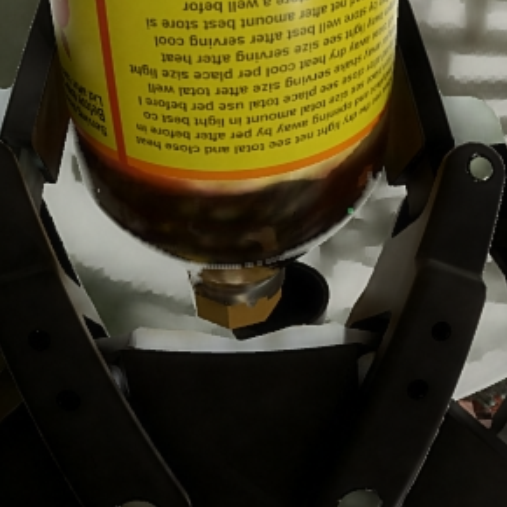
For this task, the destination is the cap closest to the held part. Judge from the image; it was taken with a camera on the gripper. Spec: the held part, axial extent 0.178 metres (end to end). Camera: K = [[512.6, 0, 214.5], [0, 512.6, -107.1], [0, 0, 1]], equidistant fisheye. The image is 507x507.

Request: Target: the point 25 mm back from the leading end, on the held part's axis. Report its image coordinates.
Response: [231, 240]
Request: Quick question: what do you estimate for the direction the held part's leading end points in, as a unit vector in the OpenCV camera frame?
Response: [0.05, 0.99, 0.13]
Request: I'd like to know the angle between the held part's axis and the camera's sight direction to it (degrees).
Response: 38
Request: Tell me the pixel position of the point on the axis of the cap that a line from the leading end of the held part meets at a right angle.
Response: [278, 281]
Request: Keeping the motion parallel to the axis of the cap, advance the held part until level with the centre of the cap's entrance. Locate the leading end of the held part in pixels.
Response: [236, 308]
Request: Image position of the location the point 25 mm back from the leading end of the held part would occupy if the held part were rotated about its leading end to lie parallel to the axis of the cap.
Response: [230, 241]
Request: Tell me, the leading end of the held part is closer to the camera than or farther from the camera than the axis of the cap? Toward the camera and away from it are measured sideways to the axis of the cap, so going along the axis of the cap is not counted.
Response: Closer
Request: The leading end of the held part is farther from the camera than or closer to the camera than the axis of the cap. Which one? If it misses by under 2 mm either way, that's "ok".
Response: Closer
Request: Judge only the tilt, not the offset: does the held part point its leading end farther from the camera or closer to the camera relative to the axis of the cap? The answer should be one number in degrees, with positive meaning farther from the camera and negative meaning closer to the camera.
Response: -1
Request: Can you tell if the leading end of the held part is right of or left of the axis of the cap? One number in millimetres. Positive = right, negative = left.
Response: -12.5
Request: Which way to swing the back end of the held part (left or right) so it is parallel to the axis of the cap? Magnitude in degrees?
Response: 1 degree left
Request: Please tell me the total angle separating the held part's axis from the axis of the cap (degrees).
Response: 1
